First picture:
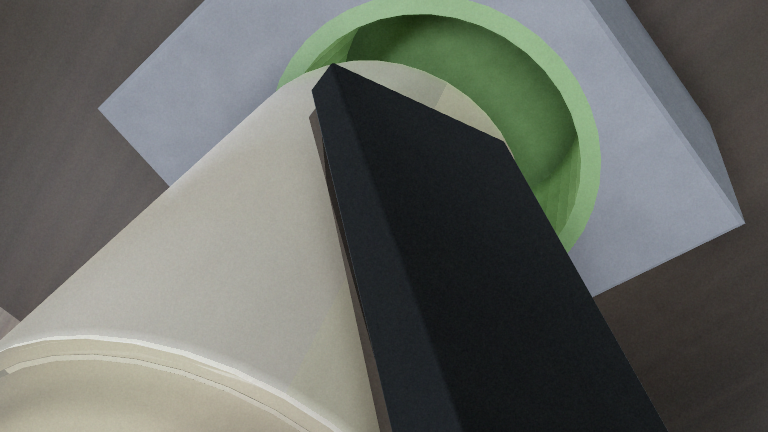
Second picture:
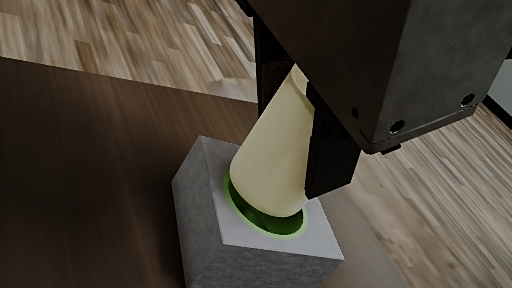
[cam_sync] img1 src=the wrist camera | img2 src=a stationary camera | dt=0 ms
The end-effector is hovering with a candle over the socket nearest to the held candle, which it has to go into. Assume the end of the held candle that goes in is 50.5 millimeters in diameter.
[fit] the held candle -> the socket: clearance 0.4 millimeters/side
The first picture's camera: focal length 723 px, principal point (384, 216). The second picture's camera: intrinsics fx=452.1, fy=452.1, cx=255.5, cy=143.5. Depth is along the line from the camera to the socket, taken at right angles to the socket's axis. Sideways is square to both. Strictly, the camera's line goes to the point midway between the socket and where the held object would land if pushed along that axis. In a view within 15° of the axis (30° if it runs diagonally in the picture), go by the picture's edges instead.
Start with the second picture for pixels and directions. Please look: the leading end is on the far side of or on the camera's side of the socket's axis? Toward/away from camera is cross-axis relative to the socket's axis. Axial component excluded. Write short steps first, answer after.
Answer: The second picture: leading end at (265, 185), socket at (266, 199)
The first picture: leading end at (381, 195), socket at (425, 166)
Let g be the gap along the axis, d the offset away from the second picture's camera, and s the offset to the right in the second picture
s ≈ -5.7 mm
In the second picture it looks 5.7 mm out along the axis: 0.81 g + 0.58 d + 0.01 s = 5.7
In the first picture it looks -4.6 mm across the axis (right is positive): -0.93 d - 0.38 s = -4.6
Solving: g = 1.9 mm, d = 7.3 mm
So: far side

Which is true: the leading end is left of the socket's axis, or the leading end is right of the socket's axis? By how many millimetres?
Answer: 5.7 mm left

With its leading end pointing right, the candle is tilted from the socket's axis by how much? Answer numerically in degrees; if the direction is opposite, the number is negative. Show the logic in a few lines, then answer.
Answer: Leading end at (265, 185)
50 mm back along its center line: (309, 125)
If it were straight, that would be at (310, 126)
The difference has a component of 1.2 px left
At about 1.83 px/mm, that's 1.2 / 1.83 = 0.7 mm
Its back end leans asin(0.7 / 50) = 1° that way, so its leading end points right
So: 1
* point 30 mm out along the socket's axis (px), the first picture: (380, 256)
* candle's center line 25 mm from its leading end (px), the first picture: (338, 273)
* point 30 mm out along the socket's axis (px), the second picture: (293, 164)
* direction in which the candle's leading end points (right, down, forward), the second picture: [-0.48, 0.71, 0.52]
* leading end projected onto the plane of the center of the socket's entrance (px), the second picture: (263, 187)
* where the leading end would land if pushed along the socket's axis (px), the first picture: (383, 190)

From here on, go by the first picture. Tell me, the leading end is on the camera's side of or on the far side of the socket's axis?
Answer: far side

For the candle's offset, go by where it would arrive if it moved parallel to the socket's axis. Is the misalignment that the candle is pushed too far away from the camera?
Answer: Yes

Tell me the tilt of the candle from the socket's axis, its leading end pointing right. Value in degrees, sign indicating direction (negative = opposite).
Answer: -1

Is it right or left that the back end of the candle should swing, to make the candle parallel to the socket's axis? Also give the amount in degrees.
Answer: 1° left
